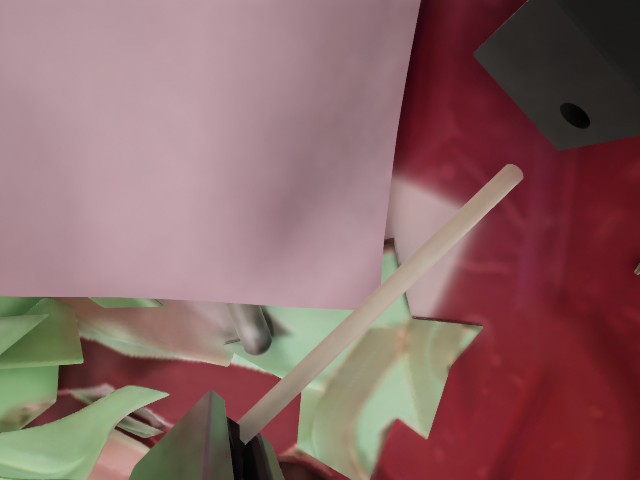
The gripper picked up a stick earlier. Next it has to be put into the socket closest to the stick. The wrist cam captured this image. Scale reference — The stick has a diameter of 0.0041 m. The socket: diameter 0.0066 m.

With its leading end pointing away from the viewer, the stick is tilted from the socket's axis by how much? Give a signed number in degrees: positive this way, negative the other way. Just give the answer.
7.4
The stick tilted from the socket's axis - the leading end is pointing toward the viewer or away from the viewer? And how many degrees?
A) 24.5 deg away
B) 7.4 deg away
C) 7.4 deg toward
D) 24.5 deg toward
B
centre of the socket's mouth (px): (574, 115)
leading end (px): (515, 170)
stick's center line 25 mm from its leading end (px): (425, 256)
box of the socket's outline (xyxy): [560, 102, 590, 128]
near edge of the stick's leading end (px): (519, 167)
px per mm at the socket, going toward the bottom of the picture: 5.3
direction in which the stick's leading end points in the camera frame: [0.73, -0.68, 0.05]
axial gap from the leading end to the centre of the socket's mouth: 15.1 mm
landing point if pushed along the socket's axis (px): (574, 116)
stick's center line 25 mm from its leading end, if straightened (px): (422, 257)
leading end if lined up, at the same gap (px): (516, 170)
